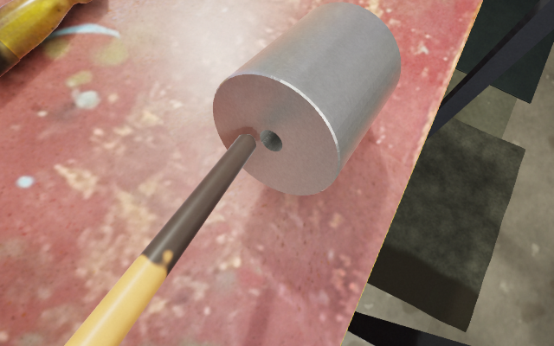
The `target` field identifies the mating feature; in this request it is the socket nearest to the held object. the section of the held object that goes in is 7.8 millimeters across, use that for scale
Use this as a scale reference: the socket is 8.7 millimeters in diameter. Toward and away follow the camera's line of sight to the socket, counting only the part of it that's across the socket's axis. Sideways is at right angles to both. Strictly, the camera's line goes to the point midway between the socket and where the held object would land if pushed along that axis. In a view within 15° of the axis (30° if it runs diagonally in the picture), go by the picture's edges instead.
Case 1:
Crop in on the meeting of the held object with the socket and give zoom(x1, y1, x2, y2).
zoom(160, 40, 310, 190)
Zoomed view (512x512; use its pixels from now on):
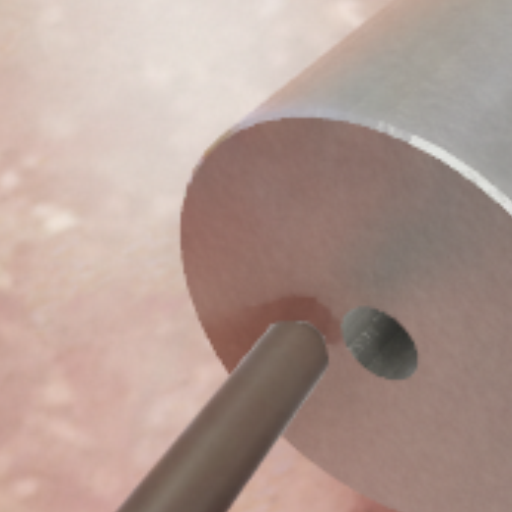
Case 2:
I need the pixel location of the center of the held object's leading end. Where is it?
(306,337)
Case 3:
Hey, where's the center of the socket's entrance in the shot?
(379,344)
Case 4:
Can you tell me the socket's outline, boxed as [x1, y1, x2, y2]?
[341, 306, 418, 380]
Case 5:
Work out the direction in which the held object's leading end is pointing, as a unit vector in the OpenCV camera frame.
[0.41, -0.65, 0.64]
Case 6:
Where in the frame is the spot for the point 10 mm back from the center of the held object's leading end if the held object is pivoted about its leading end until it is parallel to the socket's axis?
(245,400)
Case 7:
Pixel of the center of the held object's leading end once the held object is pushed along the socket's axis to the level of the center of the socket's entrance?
(331,312)
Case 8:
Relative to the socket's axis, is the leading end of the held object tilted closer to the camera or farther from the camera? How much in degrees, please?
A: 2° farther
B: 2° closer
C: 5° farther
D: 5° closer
C
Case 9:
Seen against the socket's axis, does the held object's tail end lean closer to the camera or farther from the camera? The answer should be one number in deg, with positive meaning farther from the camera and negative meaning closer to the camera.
-5
